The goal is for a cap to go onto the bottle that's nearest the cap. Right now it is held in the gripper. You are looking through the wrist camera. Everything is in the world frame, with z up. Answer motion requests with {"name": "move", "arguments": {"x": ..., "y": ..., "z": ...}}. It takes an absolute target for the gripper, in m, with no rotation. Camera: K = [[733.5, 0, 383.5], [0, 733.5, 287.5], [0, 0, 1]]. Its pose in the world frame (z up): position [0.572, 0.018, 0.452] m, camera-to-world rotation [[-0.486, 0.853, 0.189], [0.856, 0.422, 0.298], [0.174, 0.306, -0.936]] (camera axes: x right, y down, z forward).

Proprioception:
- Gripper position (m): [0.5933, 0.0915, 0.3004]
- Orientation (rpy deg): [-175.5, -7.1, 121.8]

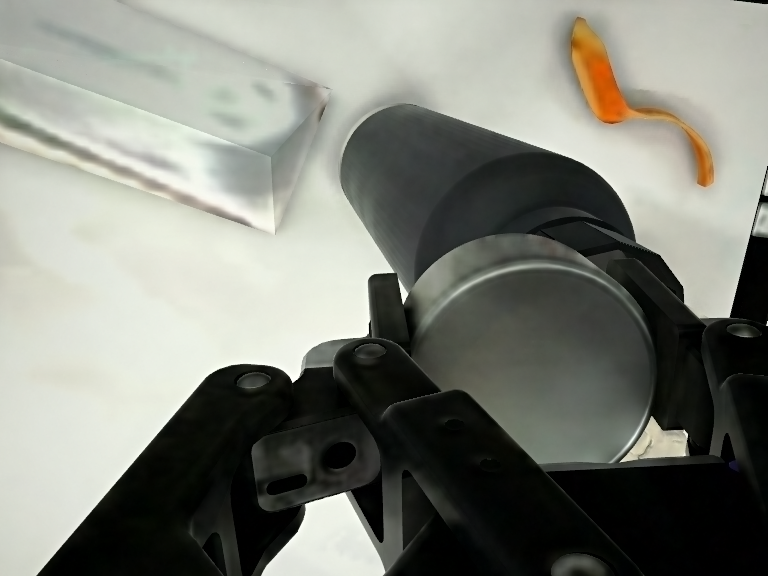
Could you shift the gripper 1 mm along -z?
{"name": "move", "arguments": {"x": 0.5933, "y": 0.0915, "z": 0.2994}}
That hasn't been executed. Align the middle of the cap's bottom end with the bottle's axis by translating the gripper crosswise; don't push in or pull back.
{"name": "move", "arguments": {"x": 0.5817, "y": 0.1194, "z": 0.3004}}
